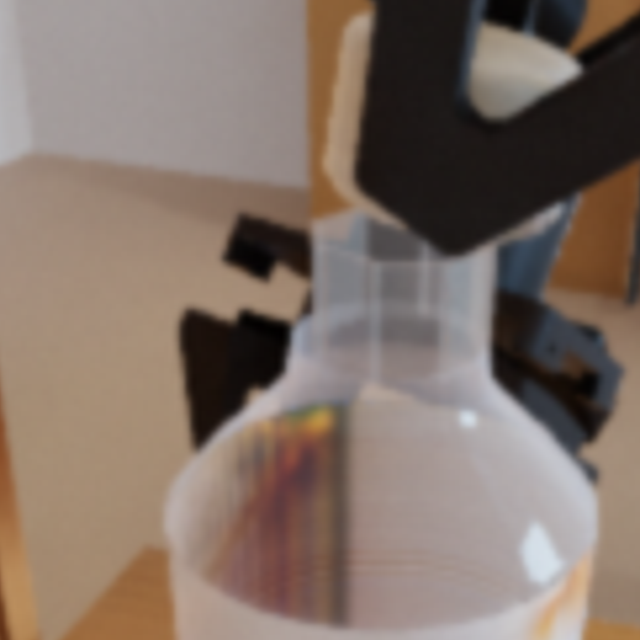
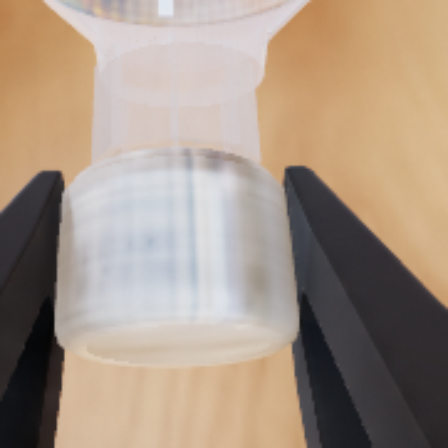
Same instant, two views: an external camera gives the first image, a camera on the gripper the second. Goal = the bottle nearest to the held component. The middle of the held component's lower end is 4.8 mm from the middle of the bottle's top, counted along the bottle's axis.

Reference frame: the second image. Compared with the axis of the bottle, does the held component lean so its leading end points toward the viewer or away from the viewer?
away

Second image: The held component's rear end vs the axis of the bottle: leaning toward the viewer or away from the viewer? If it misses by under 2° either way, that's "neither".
toward

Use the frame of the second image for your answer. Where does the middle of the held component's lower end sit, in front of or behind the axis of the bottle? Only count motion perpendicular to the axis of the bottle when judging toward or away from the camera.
in front

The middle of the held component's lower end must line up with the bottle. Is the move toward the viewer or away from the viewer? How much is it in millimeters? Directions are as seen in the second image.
away, 5 mm
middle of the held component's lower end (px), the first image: (441, 200)
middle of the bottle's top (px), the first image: (402, 233)
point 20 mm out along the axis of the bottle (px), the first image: (406, 69)
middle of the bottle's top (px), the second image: (175, 163)
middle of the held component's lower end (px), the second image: (173, 188)
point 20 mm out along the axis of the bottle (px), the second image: (178, 316)
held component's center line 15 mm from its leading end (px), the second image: (176, 307)
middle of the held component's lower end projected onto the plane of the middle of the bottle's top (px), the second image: (172, 153)
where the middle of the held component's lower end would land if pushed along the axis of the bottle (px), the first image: (440, 237)

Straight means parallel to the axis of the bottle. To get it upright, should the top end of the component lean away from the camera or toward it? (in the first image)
away

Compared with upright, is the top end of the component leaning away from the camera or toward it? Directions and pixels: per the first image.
toward
